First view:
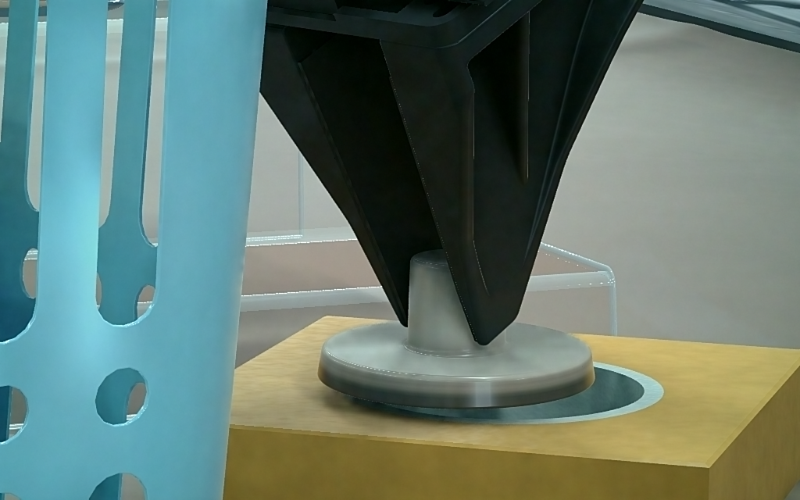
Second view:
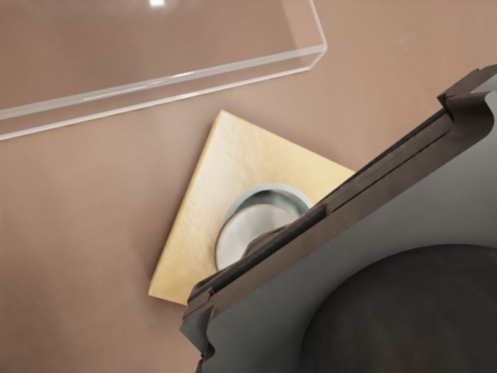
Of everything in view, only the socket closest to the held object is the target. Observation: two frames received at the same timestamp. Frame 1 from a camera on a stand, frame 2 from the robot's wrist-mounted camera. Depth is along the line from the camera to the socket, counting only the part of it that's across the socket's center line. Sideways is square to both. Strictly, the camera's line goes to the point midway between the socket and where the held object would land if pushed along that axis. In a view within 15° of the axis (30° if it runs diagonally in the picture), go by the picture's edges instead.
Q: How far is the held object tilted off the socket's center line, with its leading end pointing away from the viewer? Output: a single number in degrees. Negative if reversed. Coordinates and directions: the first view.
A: 1
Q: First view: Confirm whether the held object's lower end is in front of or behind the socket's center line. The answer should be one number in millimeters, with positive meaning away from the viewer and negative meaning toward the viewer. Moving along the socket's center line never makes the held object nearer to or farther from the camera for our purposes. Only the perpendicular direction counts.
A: -10
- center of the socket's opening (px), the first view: (500, 387)
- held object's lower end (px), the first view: (456, 376)
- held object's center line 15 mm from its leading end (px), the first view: (457, 310)
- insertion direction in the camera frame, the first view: [-0.01, 0.98, 0.17]
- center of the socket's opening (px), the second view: (274, 237)
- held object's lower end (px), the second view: (261, 251)
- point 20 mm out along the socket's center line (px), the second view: (287, 240)
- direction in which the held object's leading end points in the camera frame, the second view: [-0.28, 0.05, 0.96]
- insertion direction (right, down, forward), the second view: [-0.28, 0.07, 0.96]
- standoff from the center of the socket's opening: 4 mm
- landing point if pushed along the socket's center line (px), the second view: (259, 250)
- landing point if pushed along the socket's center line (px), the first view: (455, 395)
